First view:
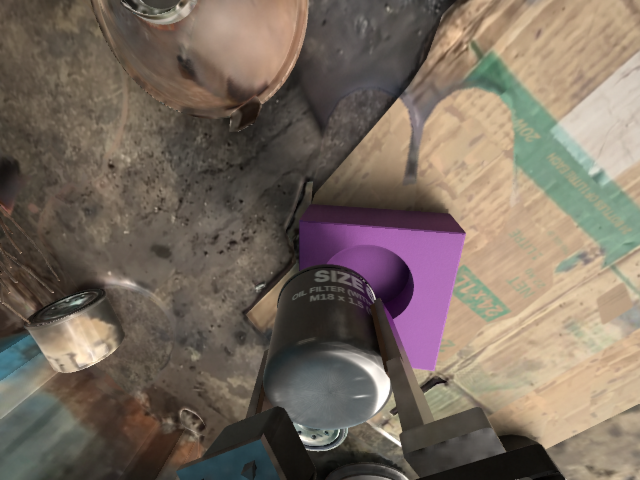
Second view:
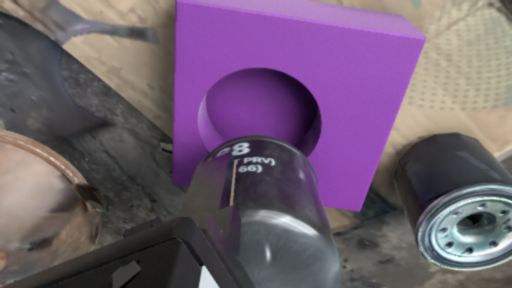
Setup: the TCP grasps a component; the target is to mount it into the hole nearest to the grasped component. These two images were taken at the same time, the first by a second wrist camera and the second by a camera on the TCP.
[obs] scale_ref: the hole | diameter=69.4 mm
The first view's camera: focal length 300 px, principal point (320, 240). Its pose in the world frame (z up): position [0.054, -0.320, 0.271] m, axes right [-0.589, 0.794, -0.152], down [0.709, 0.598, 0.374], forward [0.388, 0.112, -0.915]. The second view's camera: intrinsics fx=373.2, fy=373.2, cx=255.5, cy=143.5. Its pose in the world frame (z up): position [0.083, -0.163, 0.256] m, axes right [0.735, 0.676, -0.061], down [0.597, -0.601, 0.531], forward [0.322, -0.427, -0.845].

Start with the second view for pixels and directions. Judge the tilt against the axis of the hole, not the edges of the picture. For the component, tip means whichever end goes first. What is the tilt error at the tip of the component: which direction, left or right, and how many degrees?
Left, 3°

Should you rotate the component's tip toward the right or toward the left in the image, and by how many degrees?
Toward the right, 3°

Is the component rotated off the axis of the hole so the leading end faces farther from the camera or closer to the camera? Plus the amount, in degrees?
8° farther

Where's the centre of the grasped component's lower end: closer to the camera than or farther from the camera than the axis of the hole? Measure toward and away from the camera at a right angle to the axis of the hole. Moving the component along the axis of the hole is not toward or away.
farther

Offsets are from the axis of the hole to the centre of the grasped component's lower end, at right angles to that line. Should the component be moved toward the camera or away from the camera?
toward the camera
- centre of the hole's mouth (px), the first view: (365, 287)
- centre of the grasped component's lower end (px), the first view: (326, 304)
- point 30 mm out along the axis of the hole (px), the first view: (365, 310)
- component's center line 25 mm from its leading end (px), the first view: (327, 330)
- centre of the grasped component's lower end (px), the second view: (255, 190)
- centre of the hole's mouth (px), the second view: (259, 126)
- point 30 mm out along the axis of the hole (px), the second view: (255, 156)
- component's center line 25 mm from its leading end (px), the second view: (255, 217)
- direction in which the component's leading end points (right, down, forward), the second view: [-0.01, -0.41, 0.91]
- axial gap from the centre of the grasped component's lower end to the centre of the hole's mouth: 24.2 mm
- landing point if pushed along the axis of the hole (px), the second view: (257, 165)
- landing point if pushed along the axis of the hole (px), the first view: (330, 286)
